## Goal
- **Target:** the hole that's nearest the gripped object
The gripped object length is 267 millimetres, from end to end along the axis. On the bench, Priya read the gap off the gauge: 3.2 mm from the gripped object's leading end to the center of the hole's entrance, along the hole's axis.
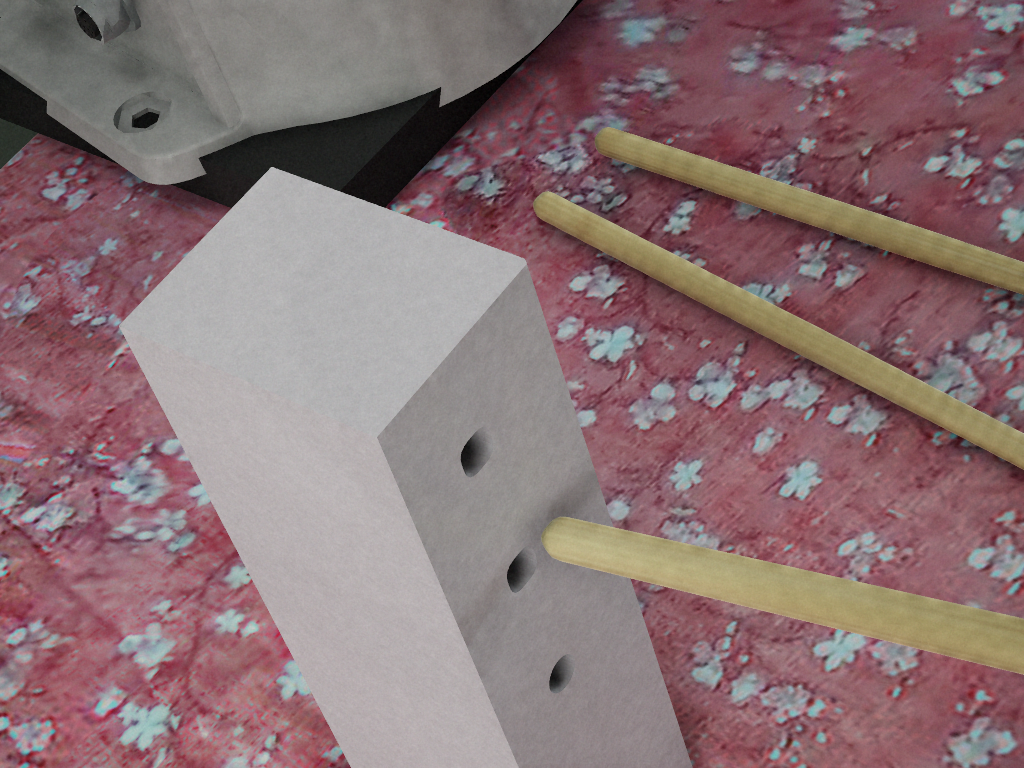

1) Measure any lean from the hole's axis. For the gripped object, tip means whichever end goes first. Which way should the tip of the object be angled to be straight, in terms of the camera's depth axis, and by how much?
Toward the camera, 14°
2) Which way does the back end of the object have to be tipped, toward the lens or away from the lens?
Away from the lens
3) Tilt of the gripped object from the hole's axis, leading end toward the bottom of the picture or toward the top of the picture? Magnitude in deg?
7° down
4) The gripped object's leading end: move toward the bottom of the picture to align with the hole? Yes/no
yes
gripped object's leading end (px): (550, 535)
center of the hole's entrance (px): (522, 569)
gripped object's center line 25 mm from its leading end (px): (656, 560)
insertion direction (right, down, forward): [-0.78, -0.31, 0.54]
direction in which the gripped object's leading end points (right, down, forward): [-0.69, -0.12, 0.71]
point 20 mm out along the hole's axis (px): (614, 611)
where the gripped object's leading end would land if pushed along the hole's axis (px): (535, 529)
